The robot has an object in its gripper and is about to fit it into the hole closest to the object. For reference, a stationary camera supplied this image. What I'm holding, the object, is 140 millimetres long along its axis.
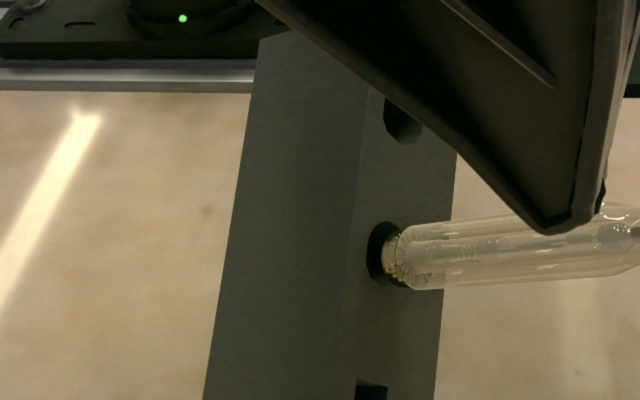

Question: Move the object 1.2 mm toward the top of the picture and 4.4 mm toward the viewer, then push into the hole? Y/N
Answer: No. That move goes the wrong way. Move the object 1.2 mm toward the top of the picture and 4.4 mm away from the viewer. Then push it straight in.
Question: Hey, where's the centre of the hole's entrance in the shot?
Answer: [387, 255]
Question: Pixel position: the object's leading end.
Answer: [395, 259]
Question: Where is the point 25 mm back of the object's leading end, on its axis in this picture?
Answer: [489, 250]
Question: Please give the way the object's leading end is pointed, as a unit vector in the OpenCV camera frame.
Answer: [-0.73, 0.12, 0.68]
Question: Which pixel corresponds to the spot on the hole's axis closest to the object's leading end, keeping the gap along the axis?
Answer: [406, 253]
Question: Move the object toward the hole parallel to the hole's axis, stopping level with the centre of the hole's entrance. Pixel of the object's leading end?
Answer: [375, 261]
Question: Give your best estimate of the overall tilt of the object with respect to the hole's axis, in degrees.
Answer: 2 degrees
